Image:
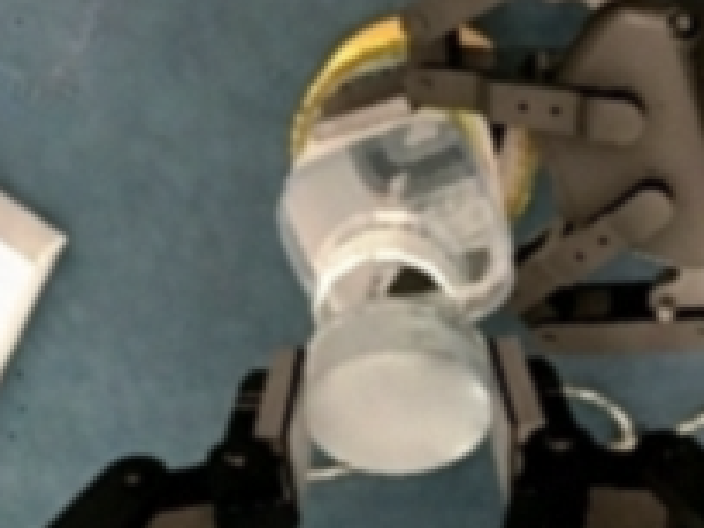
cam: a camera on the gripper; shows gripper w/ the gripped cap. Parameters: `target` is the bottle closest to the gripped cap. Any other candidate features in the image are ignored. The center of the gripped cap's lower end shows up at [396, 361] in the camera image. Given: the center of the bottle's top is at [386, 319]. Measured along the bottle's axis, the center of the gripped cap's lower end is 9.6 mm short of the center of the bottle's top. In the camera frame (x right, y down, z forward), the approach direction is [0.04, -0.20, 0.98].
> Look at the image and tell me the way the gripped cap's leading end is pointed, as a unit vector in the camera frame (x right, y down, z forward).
[-0.05, -0.44, 0.90]
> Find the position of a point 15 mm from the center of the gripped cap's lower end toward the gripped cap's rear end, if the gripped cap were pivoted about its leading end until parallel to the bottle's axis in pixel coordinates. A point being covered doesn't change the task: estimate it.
[392, 397]
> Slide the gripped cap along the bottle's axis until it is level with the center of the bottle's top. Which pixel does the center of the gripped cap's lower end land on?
[399, 340]
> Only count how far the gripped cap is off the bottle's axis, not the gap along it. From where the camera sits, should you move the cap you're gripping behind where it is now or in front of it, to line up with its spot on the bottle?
In front
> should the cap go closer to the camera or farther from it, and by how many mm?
closer to the camera, 5 mm
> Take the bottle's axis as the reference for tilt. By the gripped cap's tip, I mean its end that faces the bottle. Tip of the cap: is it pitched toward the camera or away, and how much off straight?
Toward, 14°
